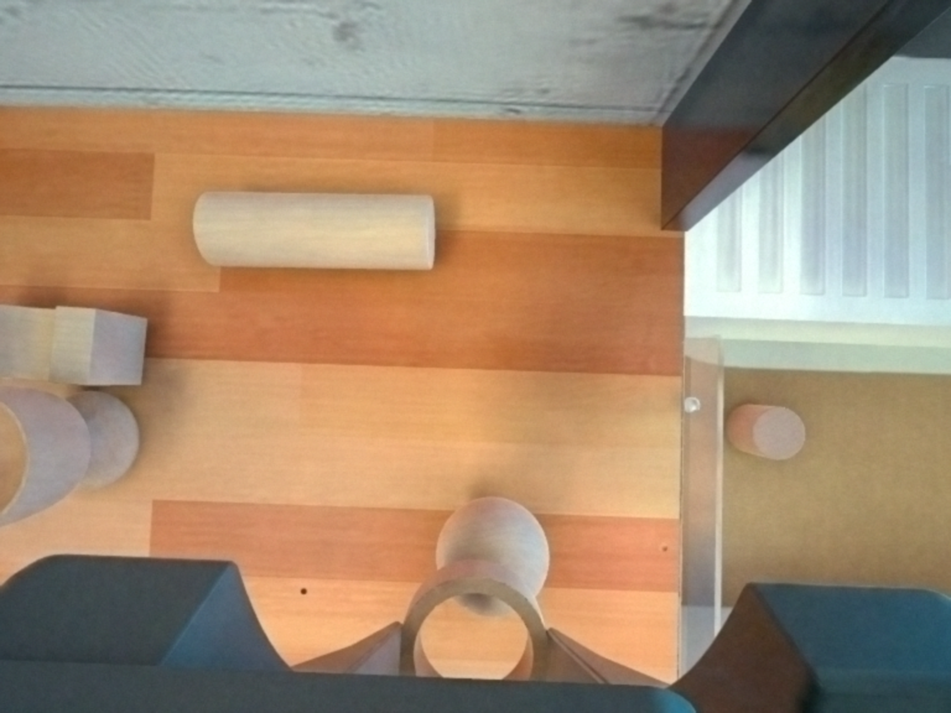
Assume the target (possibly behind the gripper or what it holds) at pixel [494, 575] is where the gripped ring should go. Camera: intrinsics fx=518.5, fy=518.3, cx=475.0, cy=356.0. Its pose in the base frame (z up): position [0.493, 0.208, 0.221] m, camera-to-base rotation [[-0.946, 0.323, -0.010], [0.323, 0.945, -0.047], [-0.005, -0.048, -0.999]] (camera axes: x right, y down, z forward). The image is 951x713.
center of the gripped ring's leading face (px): [473, 630]
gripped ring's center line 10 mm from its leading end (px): [473, 645]
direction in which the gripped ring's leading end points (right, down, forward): [0.00, 0.09, 1.00]
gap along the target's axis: 14.0 mm
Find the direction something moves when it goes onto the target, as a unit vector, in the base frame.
[0.00, 0.00, -1.00]
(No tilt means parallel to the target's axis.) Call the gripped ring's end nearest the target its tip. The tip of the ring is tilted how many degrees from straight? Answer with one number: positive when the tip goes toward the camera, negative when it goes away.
-3°
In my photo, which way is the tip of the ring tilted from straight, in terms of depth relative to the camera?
Away from the camera
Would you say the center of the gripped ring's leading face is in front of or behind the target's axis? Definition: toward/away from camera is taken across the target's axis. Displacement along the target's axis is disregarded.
behind
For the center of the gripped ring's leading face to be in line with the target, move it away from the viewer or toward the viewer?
toward
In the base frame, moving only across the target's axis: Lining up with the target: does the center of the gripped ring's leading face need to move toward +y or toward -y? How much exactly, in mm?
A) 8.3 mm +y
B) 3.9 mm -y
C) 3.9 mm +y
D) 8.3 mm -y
D
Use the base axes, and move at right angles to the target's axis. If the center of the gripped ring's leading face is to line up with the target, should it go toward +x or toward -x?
-x
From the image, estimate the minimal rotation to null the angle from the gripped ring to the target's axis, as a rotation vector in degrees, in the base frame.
[-2, 1, 0]
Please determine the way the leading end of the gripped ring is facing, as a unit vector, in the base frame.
[0.02, 0.04, -1.00]
